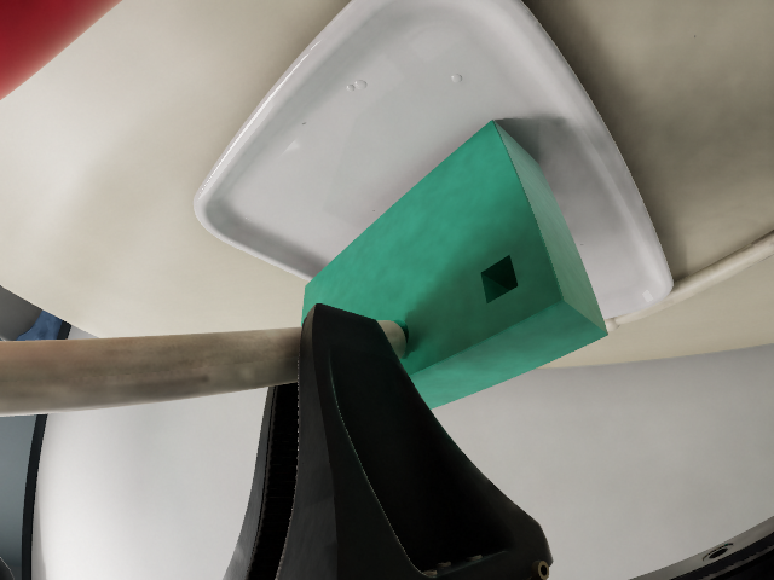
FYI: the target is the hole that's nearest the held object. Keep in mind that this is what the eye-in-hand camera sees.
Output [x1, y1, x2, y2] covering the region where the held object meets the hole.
[260, 240, 440, 420]
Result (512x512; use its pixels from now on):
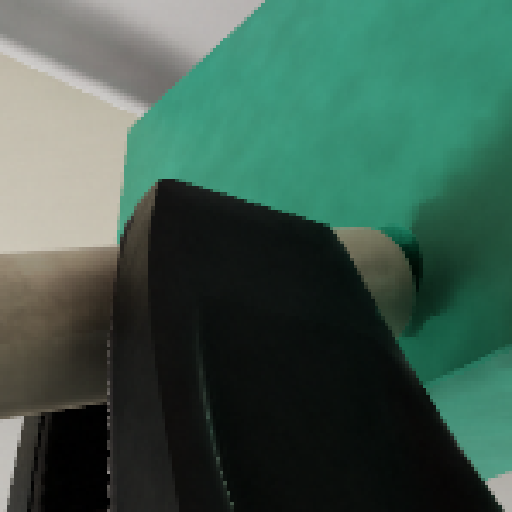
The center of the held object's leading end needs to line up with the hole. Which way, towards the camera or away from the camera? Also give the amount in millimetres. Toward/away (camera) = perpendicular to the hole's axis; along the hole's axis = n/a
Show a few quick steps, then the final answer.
Leading end at [377, 287], hole at [379, 284]
Gap along the axis ≈ 2.5 mm
Pushed straight in, it lands at [393, 292]
Its miss has a component of 16.1 px towards the camera
Scale that way ≈ 4.95 px/mm
Offset = 16.1 / 4.95 = 3.3 mm
Answer: 3.3 mm away
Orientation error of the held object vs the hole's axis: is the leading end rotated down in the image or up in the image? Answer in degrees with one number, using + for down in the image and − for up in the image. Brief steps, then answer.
Leading end at [377, 287]
30 mm back along its center line: [171, 315]
If it were straight, that would be at [155, 207]
The difference has a component of 93.5 px down in the image
At about 9.88 px/mm, that's 93.5 / 9.88 = 9.5 mm
Its back end leans asin(9.5 / 30) = 18° that way, so its leading end points up in the image
Answer: -18
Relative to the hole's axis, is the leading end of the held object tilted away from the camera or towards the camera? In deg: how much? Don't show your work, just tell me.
15° away
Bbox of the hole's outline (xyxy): [340, 225, 422, 345]
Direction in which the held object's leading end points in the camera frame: [0.68, 0.00, 0.73]
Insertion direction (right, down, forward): [0.77, 0.34, 0.53]
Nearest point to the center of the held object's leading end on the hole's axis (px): [363, 279]
